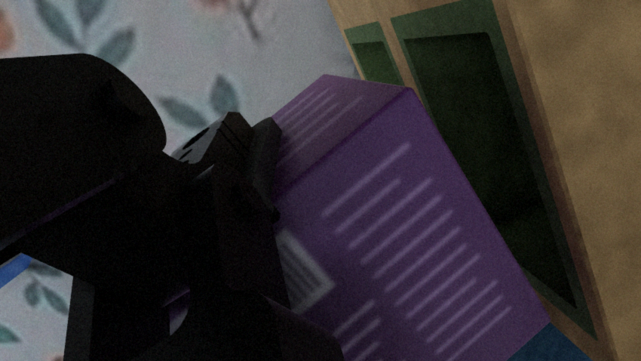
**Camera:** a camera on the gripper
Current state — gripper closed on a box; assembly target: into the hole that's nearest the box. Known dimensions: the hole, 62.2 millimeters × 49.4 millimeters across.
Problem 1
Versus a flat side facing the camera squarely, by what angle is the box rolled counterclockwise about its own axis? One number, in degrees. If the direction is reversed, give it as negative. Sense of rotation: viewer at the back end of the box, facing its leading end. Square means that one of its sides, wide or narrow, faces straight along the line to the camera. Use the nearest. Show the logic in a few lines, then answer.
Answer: Across its leading end, its midline runs from (359,76) to (488,274)
Square to the camera, that would run from (346,88) to (520,290)
So it's rolled about 30° clockwise
Answer: -30
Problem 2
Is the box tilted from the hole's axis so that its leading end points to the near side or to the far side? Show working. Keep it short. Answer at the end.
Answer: If it were straight, the box would be seen about 79° from end-on
It's seen about 77° from end-on
Its back end leans 79 - 77 = 2° to the near side, so its leading end points to the far side
Answer: far side
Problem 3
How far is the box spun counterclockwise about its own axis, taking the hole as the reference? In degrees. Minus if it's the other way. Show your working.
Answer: Across its leading end, its midline runs from (359,76) to (488,274)
Matched to the hole, that would run from (355,76) to (493,277)
So it's rolled about 4° clockwise
Answer: -4
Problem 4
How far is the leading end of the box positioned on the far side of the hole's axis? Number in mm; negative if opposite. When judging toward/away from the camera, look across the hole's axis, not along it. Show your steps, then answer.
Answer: Leading end at (431,187), hole at (482,161)
Gap along the axis ≈ 14.5 mm
Pushed straight in, it lands at (487,158)
Its miss has a component of 5.8 px to the near side
Scale that way ≈ 1.38 px/mm
Offset = 5.8 / 1.38 = 4.2 mm
Answer: -4.2
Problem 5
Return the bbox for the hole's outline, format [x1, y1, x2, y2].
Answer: [403, 31, 578, 310]
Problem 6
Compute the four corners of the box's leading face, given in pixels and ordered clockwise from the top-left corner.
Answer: (325,71), (412,84), (554,321), (441,241)
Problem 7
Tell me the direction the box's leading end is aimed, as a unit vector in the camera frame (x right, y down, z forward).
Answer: [0.77, -0.64, 0.07]
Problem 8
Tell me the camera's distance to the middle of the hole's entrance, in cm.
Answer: 12.1 cm
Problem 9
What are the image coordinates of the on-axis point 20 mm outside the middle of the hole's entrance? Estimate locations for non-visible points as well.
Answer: (408,200)
